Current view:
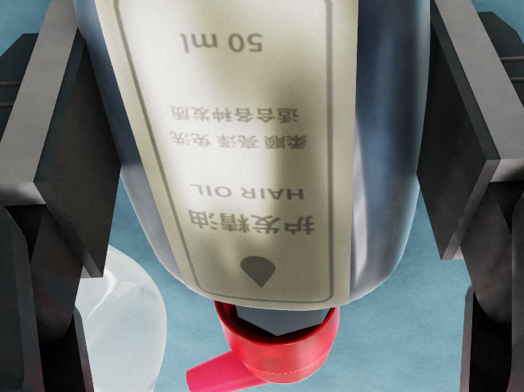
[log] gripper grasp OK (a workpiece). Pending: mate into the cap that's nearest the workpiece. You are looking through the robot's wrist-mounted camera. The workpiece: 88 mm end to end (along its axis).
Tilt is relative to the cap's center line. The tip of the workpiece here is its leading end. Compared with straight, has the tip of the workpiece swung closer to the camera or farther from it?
closer

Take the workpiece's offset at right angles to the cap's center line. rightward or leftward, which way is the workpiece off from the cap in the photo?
rightward

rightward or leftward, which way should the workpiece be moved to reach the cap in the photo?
leftward

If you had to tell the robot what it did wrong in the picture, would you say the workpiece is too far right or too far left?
I'd say it's too far right.

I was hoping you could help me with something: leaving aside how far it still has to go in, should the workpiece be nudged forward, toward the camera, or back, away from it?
back

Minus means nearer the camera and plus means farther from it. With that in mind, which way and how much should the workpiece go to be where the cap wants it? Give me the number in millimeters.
+5 mm
